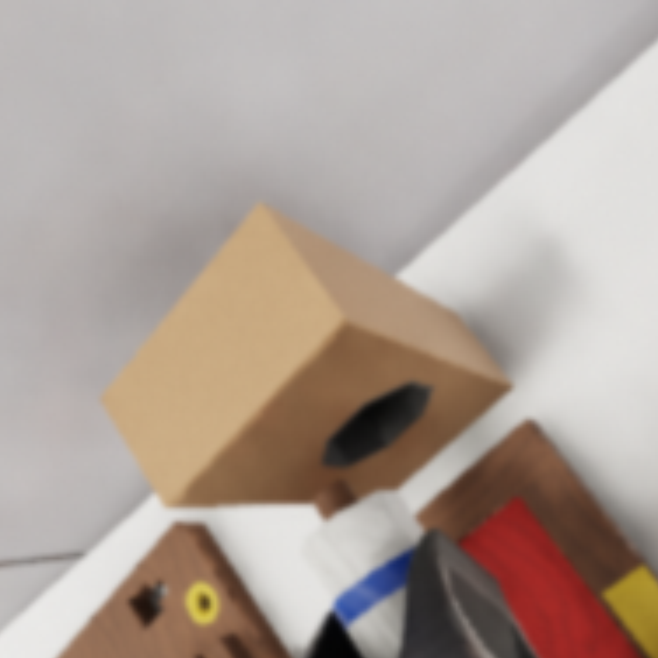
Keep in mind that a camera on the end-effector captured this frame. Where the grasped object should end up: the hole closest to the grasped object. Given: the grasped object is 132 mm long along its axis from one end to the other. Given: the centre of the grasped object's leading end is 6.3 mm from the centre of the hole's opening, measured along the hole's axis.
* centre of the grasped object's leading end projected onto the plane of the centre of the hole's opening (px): (314, 469)
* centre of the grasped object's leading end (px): (328, 491)
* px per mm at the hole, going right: 4.4

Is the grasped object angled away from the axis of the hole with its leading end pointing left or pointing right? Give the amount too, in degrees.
1.6° right
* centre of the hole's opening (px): (377, 427)
